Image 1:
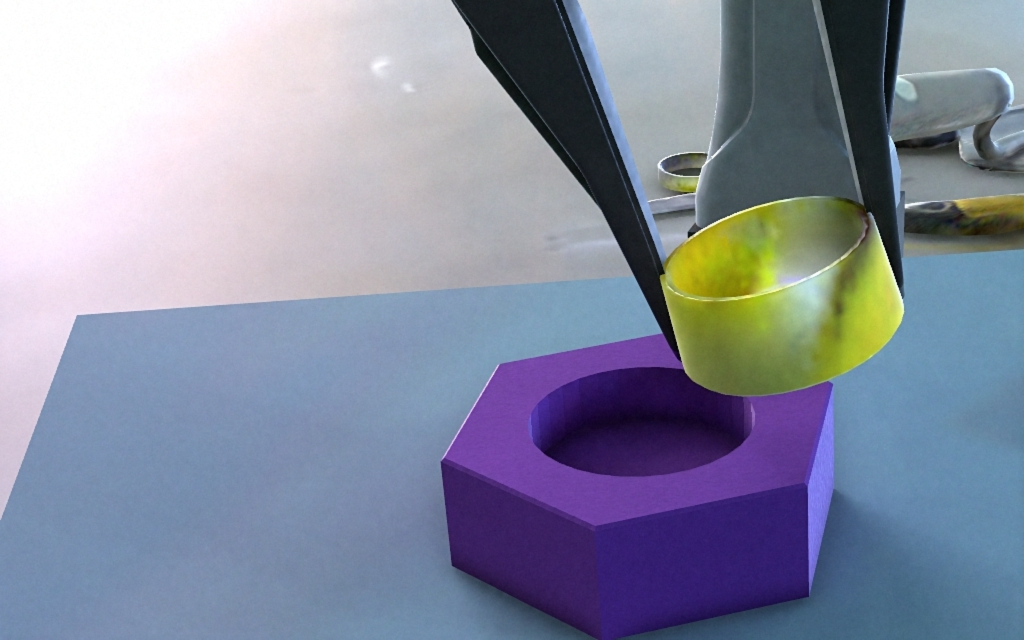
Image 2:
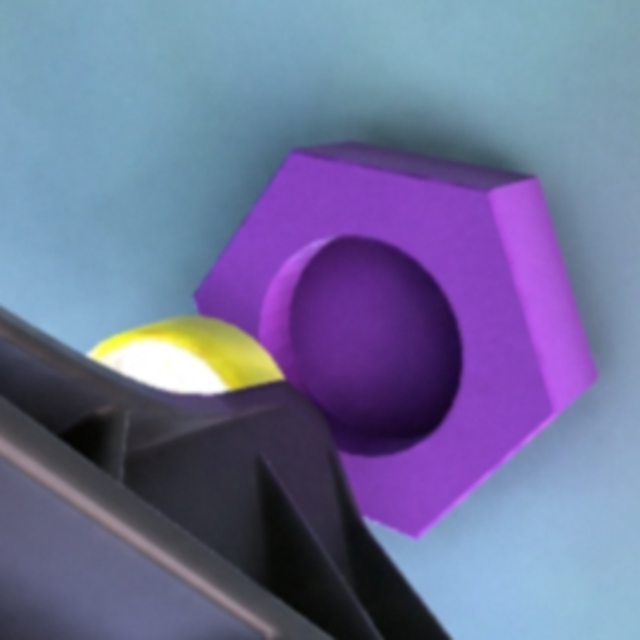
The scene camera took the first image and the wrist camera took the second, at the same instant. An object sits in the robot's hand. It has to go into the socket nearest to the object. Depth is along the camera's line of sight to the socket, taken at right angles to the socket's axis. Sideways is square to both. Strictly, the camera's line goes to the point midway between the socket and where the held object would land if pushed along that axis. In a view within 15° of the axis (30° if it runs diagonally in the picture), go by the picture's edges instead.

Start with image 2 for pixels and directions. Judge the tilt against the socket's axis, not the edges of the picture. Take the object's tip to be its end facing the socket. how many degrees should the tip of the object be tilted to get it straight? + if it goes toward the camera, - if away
+14°
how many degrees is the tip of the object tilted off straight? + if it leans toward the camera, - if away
-14°
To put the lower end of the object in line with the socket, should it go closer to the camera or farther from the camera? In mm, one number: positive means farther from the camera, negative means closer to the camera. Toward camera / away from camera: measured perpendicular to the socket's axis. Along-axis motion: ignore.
-26.8
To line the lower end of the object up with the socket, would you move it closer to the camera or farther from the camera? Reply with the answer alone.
closer
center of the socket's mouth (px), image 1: (641, 418)
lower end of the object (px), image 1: (793, 338)
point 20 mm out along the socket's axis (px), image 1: (635, 316)
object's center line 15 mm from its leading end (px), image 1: (769, 261)
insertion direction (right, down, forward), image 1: [0.08, 0.90, 0.43]
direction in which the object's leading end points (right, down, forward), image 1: [0.32, 0.86, 0.40]
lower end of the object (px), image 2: (197, 420)
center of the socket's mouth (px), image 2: (353, 349)
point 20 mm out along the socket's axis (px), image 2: (294, 377)
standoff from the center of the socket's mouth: 15.5 mm
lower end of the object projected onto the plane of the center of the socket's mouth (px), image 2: (245, 398)
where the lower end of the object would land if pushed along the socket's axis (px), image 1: (794, 417)
